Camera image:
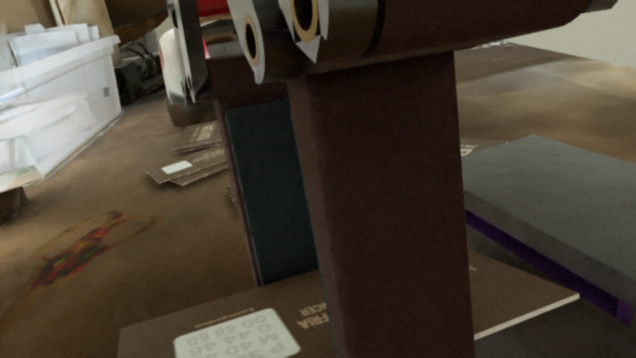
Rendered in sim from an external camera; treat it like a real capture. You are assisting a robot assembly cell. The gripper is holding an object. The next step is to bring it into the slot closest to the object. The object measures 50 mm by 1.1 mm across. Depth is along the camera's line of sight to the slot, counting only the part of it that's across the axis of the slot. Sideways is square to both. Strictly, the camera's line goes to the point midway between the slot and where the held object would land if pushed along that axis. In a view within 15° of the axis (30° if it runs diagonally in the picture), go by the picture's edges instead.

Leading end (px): [490, 260]
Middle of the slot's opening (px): [520, 249]
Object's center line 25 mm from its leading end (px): [402, 289]
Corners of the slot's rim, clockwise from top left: [456, 203], [618, 299], [616, 317], [456, 217]
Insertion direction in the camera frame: [0.93, -0.27, 0.26]
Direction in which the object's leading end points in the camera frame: [0.92, -0.22, 0.32]
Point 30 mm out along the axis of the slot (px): [415, 289]
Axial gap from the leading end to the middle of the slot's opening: 8.9 mm
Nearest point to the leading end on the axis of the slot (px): [490, 260]
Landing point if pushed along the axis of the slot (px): [520, 249]
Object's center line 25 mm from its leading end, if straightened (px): [400, 294]

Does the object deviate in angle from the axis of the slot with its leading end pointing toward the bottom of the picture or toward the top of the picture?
Down

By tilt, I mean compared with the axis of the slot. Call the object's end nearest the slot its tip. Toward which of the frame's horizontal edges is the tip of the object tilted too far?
Toward the bottom edge

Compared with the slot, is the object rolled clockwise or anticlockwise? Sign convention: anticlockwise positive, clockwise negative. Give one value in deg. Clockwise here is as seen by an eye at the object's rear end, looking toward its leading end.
10.8

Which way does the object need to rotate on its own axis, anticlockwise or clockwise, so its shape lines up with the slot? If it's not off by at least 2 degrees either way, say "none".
Clockwise

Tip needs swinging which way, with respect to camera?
Toward the camera.

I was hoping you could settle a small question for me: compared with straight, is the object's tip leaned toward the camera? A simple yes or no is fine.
No
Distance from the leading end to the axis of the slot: 0.1 mm
